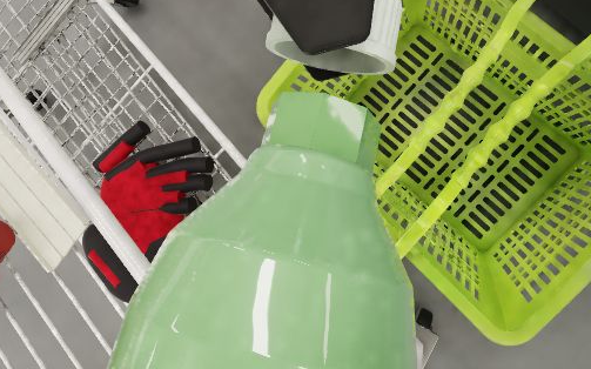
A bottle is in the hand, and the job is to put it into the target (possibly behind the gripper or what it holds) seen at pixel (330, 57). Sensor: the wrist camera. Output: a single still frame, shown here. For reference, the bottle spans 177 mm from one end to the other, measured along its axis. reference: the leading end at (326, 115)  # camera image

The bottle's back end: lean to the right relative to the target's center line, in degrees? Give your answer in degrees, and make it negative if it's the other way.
-3
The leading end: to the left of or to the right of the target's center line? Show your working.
Leading end at (326, 115), target at (330, 57)
Gap along the axis ≈ 14.4 mm
Pushed straight in, it lands at (336, 56)
Its miss has a component of 6.6 px to the right
Scale that way ≈ 4.09 px/mm
Offset = 6.6 / 4.09 = 1.6 mm
So: right
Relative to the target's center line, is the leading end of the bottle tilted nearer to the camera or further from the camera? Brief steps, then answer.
If it were straight, the bottle would be seen about 86° from end-on
It's seen about 70° from end-on
Its back end leans 86 - 70 = 16° nearer to the camera, so its leading end points further from the camera
So: further
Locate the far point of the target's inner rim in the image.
(328, 67)
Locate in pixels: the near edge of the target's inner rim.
(331, 44)
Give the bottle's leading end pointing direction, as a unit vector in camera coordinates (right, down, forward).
[0.22, -0.93, 0.30]
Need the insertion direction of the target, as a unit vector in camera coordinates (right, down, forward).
[0.18, -0.98, 0.02]
